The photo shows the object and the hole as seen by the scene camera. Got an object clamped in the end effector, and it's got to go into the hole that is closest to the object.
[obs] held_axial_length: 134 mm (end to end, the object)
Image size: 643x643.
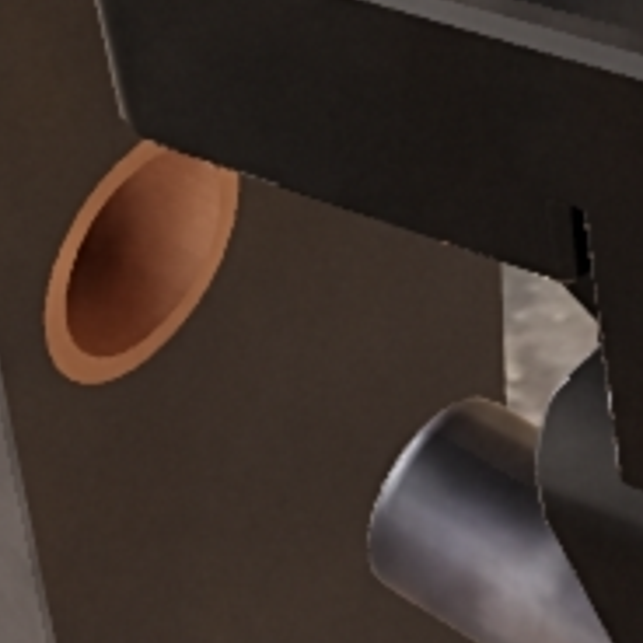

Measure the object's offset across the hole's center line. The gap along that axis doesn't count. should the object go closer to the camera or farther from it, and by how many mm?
closer to the camera, 4.6 mm
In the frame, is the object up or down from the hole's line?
It's down from the line in the frame.
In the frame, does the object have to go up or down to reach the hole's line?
It has to go up in the frame.
